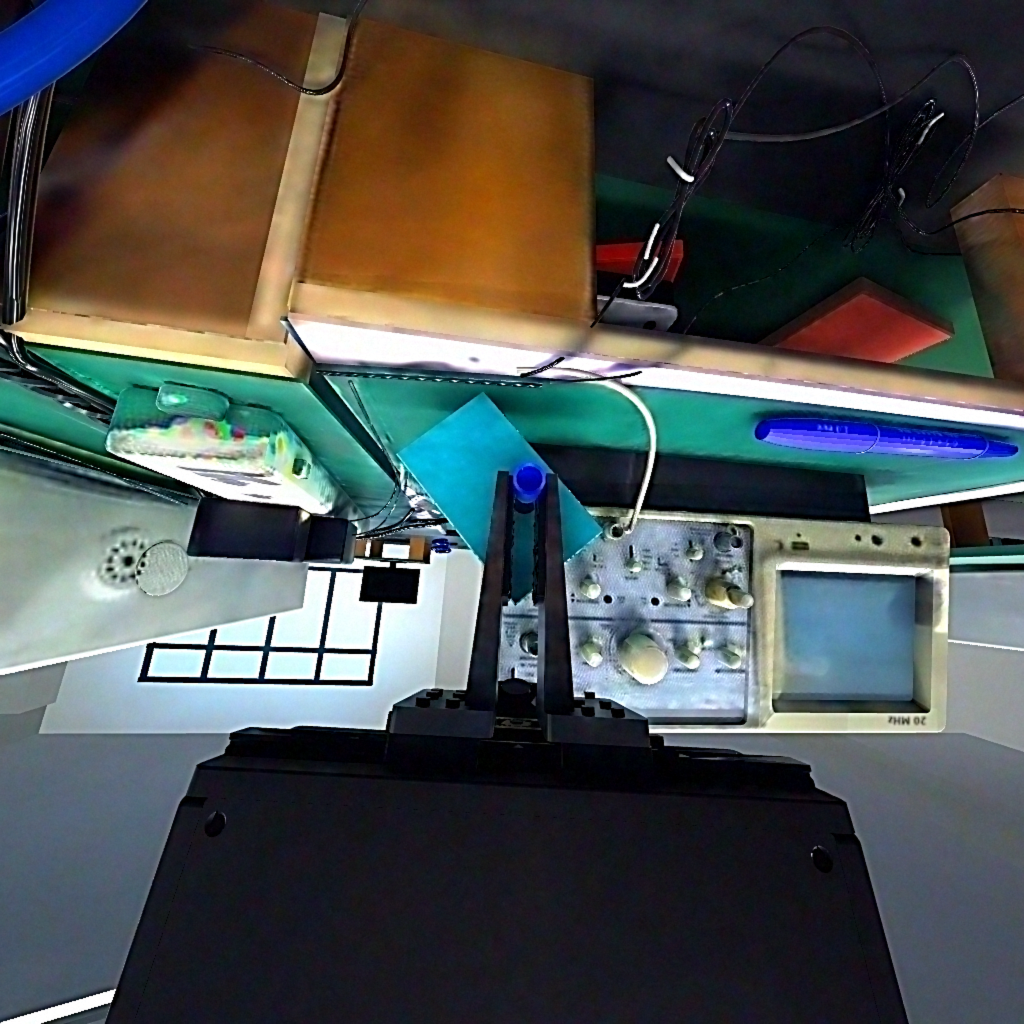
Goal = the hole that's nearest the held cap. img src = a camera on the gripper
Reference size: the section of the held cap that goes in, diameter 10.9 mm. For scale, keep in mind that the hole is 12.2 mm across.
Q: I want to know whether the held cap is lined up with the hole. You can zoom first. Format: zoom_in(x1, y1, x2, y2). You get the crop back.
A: zoom_in(480, 460, 580, 560)
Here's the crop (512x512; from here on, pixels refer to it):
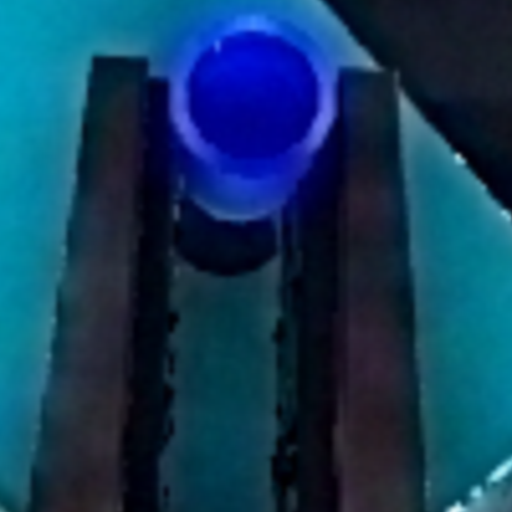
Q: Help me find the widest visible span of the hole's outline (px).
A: 134
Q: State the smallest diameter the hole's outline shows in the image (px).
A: 129
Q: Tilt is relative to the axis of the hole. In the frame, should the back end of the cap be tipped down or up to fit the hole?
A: up
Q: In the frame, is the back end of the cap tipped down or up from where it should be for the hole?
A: down
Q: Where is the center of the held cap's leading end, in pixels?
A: [237, 168]
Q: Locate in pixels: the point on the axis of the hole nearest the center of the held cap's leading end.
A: [237, 168]
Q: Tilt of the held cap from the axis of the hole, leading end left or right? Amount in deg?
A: 1° right
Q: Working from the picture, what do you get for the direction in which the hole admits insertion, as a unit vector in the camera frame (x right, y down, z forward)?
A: [-0.02, 0.19, 0.98]
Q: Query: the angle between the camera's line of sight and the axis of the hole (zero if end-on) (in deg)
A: 13
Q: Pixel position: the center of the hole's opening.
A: [226, 210]
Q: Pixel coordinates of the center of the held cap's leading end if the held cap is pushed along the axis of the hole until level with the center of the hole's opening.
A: [227, 211]
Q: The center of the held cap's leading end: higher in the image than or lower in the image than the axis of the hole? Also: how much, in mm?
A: 0.1 mm lower
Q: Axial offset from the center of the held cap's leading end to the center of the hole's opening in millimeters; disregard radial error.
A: Can't tell exactly when looking along the axis: probably 13 to 29 mm. A side view would help.
